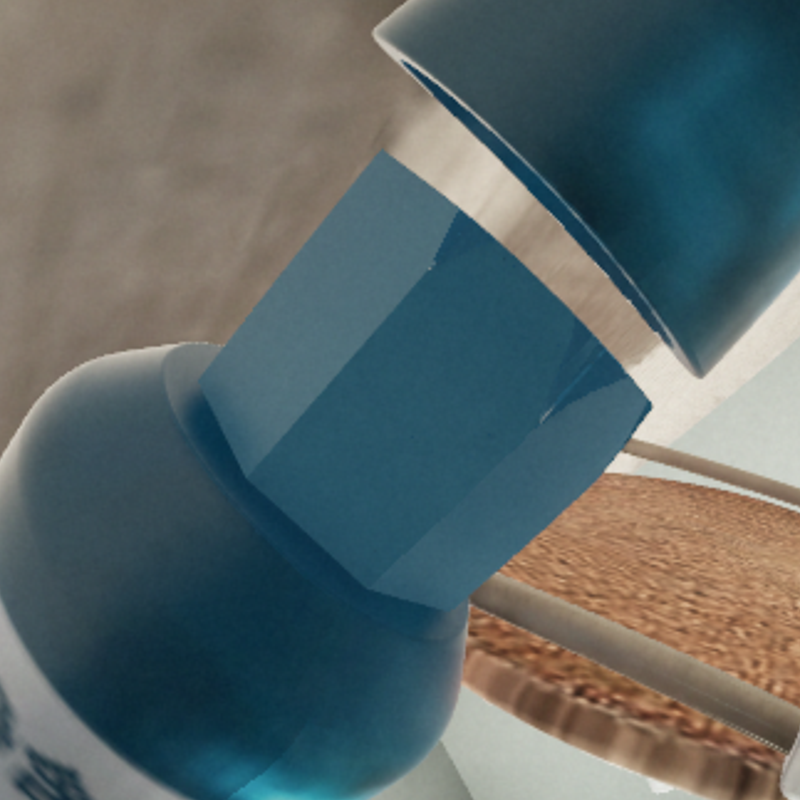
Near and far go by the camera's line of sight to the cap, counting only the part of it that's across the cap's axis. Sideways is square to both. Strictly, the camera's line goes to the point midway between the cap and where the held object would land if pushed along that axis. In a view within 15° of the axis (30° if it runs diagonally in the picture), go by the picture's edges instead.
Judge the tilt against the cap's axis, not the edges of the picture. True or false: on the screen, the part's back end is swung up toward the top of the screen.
False
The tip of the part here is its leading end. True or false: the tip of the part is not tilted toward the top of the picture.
False
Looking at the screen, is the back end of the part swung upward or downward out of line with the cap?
downward
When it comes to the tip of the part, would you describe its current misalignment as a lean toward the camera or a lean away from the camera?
Away
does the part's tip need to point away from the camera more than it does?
no
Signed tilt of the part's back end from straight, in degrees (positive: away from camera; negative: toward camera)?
-5°
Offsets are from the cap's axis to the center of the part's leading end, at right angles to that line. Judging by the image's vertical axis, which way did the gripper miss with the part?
Down
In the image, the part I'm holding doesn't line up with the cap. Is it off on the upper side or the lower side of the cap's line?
lower
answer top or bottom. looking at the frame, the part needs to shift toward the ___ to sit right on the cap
top
